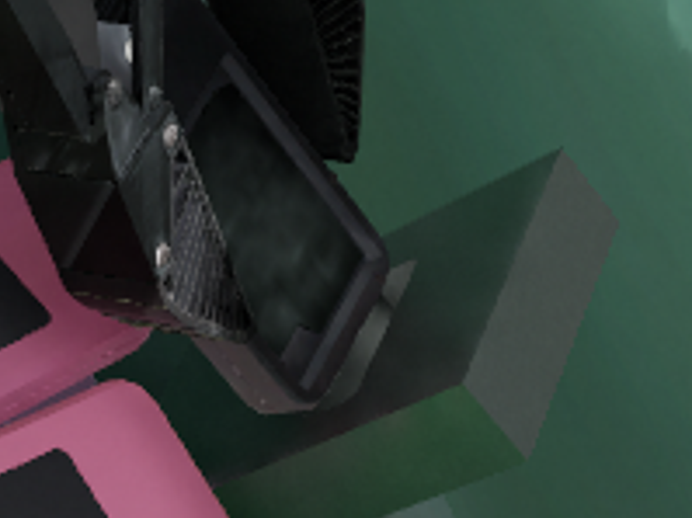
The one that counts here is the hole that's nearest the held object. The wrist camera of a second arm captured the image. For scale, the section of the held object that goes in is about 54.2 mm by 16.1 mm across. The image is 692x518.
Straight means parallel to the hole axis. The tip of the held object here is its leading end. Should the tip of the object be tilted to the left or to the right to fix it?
The tip should be tilted to the right.
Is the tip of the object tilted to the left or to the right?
The tip is tilted to the left.
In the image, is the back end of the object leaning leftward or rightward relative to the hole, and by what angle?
Rightward, 2°
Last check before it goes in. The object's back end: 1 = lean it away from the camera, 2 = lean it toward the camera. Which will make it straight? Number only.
1
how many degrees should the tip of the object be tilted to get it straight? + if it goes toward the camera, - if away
+10°
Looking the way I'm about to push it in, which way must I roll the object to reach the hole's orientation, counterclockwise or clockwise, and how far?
Counterclockwise, 12°.
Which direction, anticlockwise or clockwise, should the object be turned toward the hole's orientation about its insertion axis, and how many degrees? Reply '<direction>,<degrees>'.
anticlockwise,12
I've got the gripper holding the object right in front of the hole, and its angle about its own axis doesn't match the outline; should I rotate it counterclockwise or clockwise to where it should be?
Rotate it 12° counterclockwise.
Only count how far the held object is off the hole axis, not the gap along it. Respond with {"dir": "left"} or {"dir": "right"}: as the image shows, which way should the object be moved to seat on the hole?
{"dir": "right"}
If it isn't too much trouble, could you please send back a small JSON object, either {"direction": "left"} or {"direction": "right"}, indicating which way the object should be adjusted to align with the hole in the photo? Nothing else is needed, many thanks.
{"direction": "right"}
